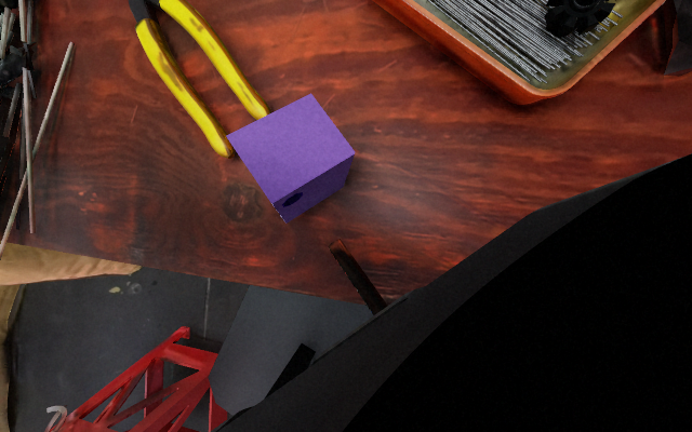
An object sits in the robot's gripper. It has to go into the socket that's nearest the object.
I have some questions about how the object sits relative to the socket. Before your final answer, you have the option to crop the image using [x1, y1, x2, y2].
[260, 160, 420, 320]
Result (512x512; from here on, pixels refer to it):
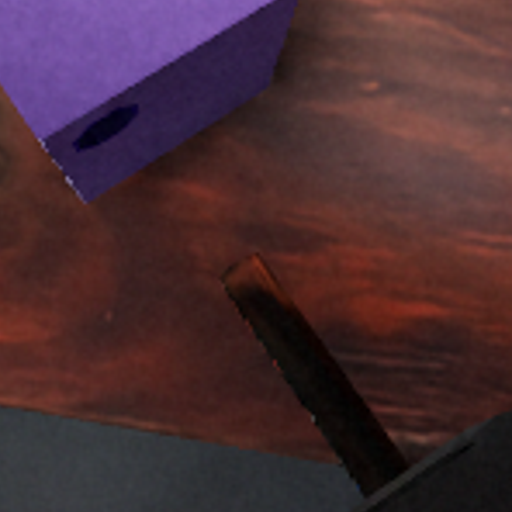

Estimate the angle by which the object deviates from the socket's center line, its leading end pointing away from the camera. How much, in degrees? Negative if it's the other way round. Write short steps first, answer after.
If it were straight, the object would be seen about 88° from end-on
It's seen about 74° from end-on
Its tail end leans 88 - 74 = 14° nearer to the camera, so its leading end points further from the camera
Final answer: 14

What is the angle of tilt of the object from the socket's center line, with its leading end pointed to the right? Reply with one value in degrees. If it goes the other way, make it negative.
0

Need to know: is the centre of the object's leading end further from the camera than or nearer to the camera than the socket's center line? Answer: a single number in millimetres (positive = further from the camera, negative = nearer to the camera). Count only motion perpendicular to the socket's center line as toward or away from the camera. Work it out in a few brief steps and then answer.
Leading end at [238, 267], socket at [107, 128]
Gap along the axis ≈ 27.7 mm
Pushed straight in, it lands at [138, 123]
Its miss has a component of 13.6 px further from the camera
Scale that way ≈ 1.89 px/mm
Offset = 13.6 / 1.89 = 7.2 mm
Final answer: 7.2

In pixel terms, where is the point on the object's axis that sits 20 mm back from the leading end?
[315, 377]

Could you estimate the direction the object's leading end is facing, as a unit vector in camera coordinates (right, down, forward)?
[-0.57, -0.75, 0.34]

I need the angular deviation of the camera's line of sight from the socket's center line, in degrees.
73

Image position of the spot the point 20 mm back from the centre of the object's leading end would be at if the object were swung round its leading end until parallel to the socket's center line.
[314, 377]
